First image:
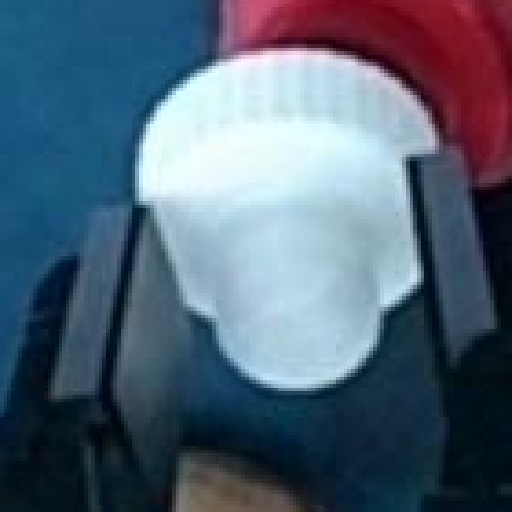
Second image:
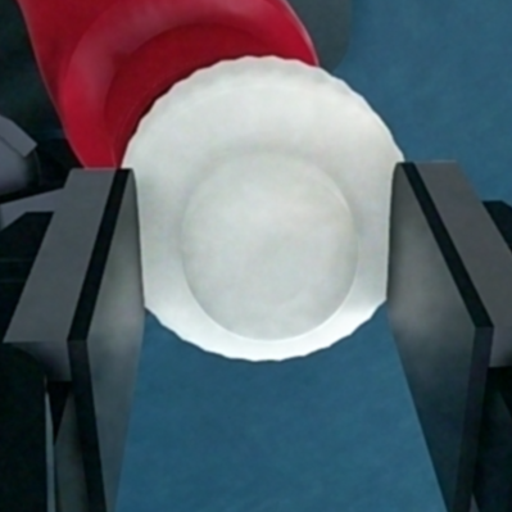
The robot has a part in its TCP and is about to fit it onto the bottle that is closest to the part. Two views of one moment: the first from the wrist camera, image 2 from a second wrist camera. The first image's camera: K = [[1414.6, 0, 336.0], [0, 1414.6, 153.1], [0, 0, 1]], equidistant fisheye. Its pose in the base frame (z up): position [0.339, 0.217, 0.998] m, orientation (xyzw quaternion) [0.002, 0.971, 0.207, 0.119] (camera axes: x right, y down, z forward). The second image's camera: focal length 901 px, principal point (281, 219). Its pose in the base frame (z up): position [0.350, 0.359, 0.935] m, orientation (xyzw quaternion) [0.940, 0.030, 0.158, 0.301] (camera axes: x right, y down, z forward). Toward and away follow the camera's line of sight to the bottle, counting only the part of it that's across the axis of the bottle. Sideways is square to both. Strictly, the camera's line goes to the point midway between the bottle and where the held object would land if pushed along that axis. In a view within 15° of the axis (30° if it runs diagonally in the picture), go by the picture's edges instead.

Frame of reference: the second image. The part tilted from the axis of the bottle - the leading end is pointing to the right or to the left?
Right
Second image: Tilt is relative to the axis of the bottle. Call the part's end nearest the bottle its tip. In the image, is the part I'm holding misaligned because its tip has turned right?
Yes
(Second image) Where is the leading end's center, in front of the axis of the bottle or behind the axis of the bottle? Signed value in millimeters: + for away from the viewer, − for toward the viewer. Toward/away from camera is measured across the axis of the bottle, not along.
1.5
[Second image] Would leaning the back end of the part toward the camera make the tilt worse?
Yes
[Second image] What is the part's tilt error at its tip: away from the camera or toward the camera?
The tip is off by 24° away from the camera.
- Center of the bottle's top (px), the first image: (338, 126)
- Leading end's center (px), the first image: (289, 165)
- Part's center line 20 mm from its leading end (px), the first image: (295, 279)
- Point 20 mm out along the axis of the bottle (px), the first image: (301, 188)
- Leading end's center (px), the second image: (261, 197)
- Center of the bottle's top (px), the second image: (216, 149)
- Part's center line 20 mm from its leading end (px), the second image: (268, 239)
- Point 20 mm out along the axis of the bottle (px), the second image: (250, 228)
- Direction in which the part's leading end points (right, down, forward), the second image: [-0.06, -0.26, 0.96]
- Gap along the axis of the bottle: 13.0 mm
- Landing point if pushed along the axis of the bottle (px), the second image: (238, 149)
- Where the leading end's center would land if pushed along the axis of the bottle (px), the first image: (314, 126)
